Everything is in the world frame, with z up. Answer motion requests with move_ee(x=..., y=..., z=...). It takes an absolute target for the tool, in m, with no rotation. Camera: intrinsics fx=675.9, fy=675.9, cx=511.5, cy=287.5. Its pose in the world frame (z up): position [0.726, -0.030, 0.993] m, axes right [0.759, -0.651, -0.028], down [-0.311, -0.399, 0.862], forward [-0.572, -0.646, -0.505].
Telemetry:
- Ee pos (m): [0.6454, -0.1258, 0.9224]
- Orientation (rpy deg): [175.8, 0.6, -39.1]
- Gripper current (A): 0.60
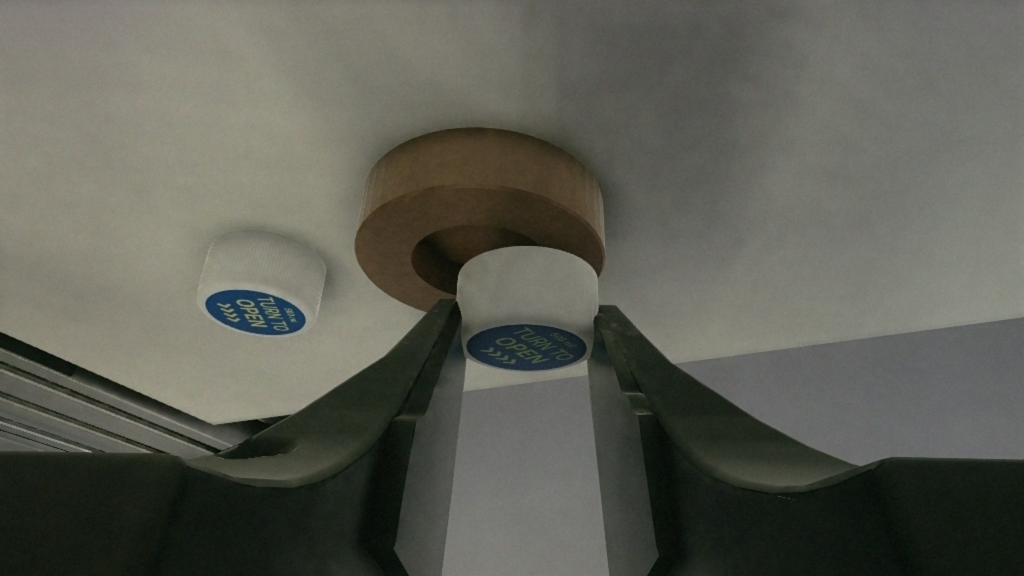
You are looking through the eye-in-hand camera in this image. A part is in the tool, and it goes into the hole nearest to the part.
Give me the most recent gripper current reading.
0.60 A

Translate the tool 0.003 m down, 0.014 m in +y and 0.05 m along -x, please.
move_ee(x=0.5954, y=-0.1118, z=0.9194)
